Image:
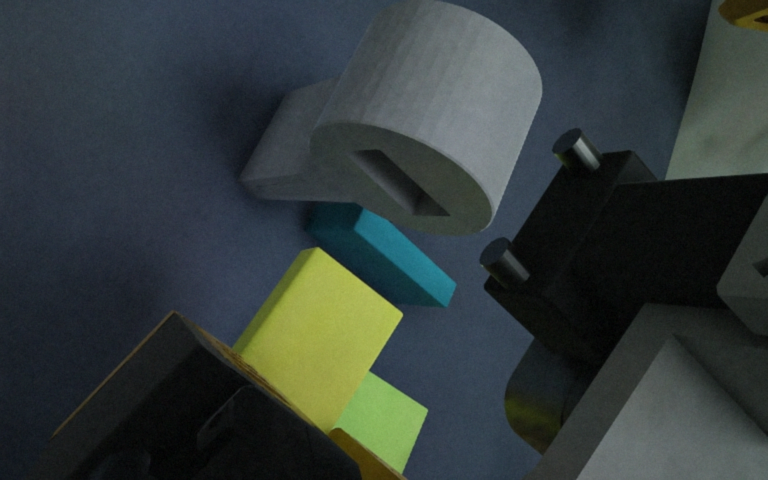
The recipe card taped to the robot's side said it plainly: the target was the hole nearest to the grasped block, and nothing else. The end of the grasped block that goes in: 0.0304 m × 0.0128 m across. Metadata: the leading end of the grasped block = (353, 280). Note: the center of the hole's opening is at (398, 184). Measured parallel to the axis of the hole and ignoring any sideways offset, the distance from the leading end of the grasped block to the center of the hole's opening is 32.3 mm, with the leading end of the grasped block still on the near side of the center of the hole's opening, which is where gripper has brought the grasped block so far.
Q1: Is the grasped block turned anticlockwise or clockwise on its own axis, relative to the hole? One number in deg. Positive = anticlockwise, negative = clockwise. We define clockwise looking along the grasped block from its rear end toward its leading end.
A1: 20
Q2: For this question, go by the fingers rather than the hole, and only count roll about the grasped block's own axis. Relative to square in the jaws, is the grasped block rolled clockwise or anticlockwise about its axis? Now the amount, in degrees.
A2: Anticlockwise, 7 degrees
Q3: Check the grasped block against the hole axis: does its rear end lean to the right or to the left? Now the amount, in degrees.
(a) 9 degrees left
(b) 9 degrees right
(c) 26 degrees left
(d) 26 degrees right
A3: a
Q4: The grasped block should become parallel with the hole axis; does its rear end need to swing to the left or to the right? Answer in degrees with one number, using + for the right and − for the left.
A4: 9
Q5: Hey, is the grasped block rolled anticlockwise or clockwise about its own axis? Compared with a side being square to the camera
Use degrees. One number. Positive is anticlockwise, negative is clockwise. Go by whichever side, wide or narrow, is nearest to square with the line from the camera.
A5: -16
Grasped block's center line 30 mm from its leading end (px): (289, 375)
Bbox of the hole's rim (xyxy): [344, 149, 448, 216]
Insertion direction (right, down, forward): [0.39, -0.85, 0.35]
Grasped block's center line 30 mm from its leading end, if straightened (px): (305, 384)
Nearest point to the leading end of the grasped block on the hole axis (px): (352, 282)
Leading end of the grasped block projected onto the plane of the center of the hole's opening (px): (399, 181)
